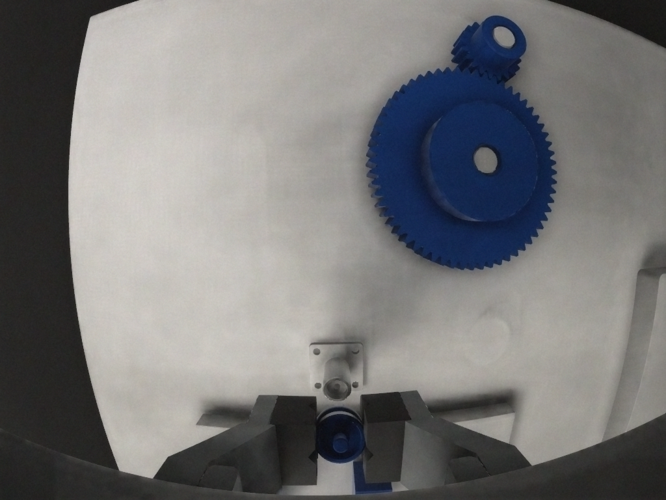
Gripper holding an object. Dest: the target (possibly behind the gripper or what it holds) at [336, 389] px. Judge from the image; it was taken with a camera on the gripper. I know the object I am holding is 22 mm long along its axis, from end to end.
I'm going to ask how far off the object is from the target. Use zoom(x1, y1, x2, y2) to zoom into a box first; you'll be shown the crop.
zoom(210, 290, 420, 500)
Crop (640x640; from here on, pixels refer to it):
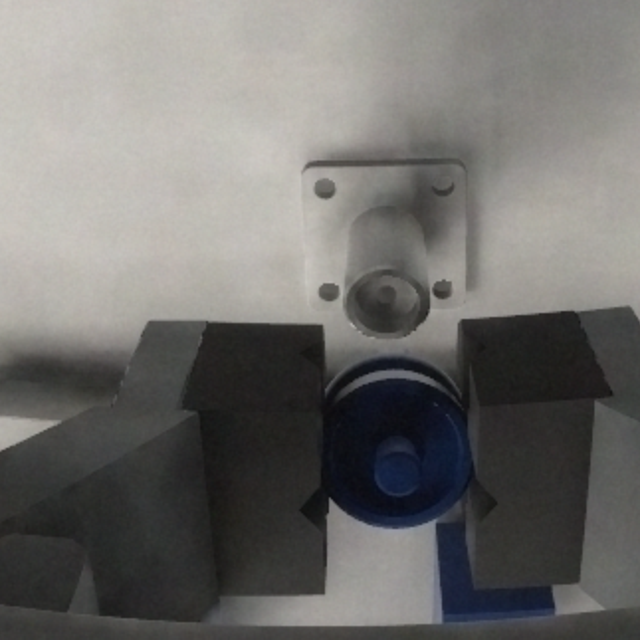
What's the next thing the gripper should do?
Swing the object's rear end 25 degrees further from the camera, pivoting on its leading end. Move the object 9 mm nearer to the camera. Then guide it straight on.
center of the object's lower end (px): (391, 423)
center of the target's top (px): (386, 305)
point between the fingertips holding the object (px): (391, 383)
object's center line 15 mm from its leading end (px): (396, 456)
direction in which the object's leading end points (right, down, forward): [-0.01, 0.33, 0.94]
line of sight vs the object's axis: 10 degrees
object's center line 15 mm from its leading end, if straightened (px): (394, 526)
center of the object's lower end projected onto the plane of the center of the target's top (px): (390, 382)
